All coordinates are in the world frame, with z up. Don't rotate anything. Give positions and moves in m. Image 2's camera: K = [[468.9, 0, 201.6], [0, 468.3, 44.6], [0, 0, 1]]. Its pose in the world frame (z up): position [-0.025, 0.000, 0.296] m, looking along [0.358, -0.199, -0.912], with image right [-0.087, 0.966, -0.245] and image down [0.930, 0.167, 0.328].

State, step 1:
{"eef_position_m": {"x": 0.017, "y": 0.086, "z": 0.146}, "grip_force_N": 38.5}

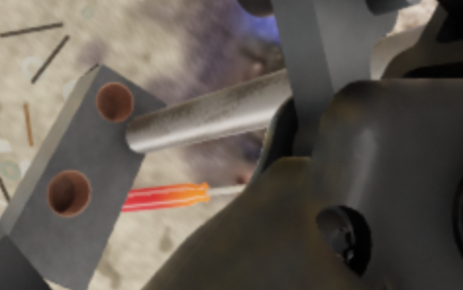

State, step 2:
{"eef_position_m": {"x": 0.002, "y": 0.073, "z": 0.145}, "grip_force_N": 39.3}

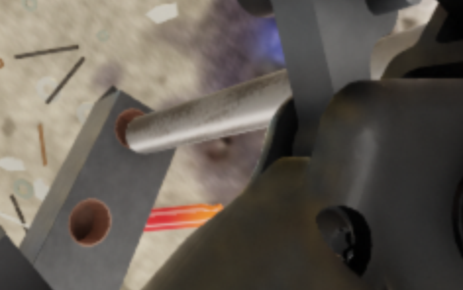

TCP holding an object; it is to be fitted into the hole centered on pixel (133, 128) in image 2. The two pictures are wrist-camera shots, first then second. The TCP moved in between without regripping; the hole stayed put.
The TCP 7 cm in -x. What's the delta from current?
{"x": -0.070, "y": 0.000, "z": 0.000}

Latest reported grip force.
39.3 N
